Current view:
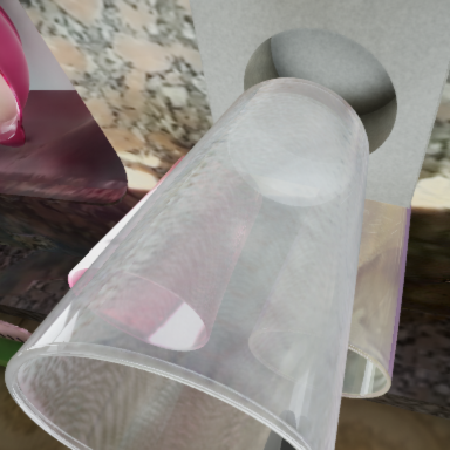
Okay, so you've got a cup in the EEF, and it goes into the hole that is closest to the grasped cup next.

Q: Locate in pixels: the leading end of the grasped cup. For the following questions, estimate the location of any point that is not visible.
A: [296, 145]
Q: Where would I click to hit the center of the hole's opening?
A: [317, 104]
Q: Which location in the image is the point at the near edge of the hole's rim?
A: [347, 37]
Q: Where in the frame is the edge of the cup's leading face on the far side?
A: [274, 194]
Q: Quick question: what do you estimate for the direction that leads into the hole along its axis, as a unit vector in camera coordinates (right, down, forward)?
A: [0.30, -0.75, 0.58]
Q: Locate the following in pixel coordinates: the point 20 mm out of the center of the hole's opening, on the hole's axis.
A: [302, 137]
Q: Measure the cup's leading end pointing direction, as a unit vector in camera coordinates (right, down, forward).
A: [0.24, -0.66, 0.71]
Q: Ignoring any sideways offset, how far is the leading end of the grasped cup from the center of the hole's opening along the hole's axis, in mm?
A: 18 mm
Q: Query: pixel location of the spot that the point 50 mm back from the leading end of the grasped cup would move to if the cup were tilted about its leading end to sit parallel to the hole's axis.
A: [249, 249]
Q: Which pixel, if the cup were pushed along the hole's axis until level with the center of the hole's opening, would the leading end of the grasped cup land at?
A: [310, 115]
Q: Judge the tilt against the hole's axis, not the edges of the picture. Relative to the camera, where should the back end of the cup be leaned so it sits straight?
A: Away from the camera
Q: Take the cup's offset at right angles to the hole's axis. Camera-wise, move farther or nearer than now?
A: Nearer
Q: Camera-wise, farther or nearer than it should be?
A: Farther
